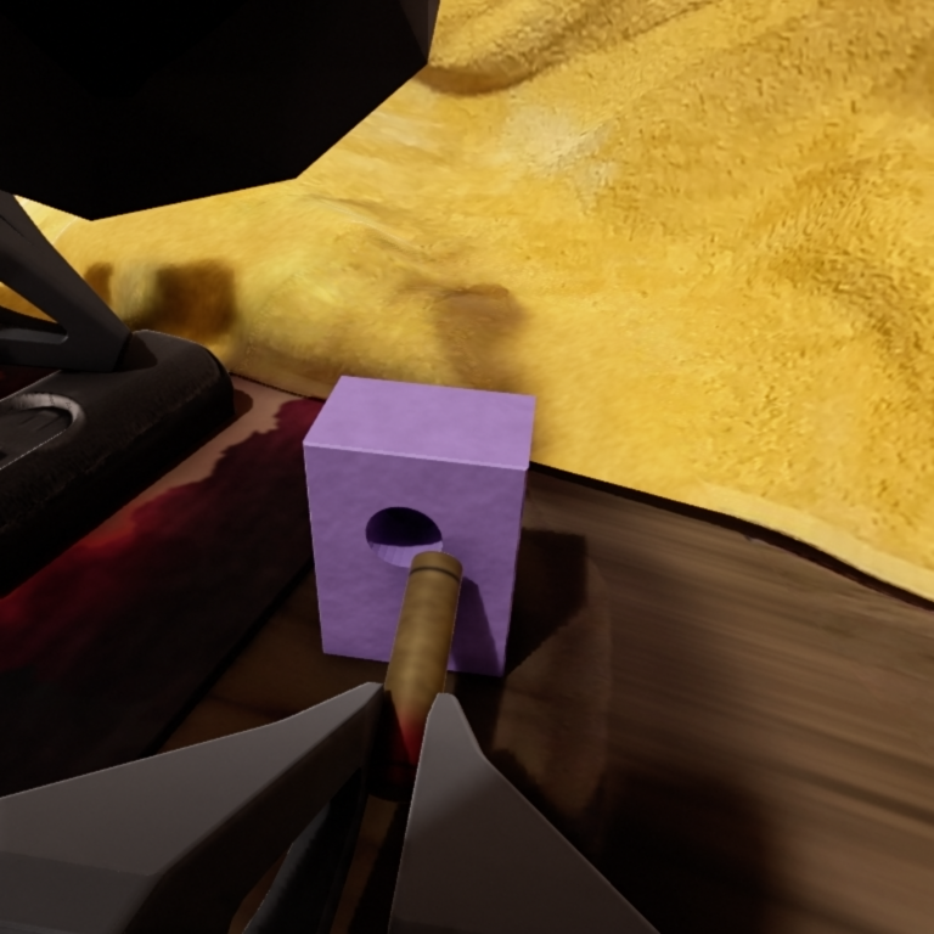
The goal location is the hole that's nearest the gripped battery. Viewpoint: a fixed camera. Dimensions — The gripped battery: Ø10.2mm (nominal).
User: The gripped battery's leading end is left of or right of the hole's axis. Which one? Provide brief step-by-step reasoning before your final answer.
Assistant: Leading end at [438, 559], hole at [403, 537]
Gap along the axis ≈ 2.9 mm
Pushed straight in, it lands at [440, 549]
Its miss has a component of 38.7 px right
Scale that way ≈ 5.01 px/mm
Offset = 38.7 / 5.01 = 7.7 mm
Final answer: Right
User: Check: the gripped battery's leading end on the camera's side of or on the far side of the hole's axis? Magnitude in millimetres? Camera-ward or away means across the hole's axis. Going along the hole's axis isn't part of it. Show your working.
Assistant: Leading end at [438, 559], hole at [403, 537]
Gap along the axis ≈ 2.9 mm
Pushed straight in, it lands at [440, 549]
Its miss has a component of 1.3 px away from the camera
Scale that way ≈ 3.75 px/mm
Offset = 1.3 / 3.75 = 0.3 mm
Final answer: Far side, 0.3 mm
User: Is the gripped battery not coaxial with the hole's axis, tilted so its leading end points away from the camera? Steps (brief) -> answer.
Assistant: If it were straight, the gripped battery would be seen about 43° from end-on
It's seen about 58° from end-on
Its rear end leans 58 - 43 = 15° away from the camera, so its leading end points towards the camera
Final answer: No
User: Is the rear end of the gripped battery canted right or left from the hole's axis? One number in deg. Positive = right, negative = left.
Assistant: 3
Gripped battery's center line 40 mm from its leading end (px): [399, 767]
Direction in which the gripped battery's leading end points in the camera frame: [0.13, -0.76, 0.64]
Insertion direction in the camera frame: [0.13, -0.56, 0.82]
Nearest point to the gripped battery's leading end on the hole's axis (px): [400, 547]
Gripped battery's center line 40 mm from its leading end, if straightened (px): [396, 735]
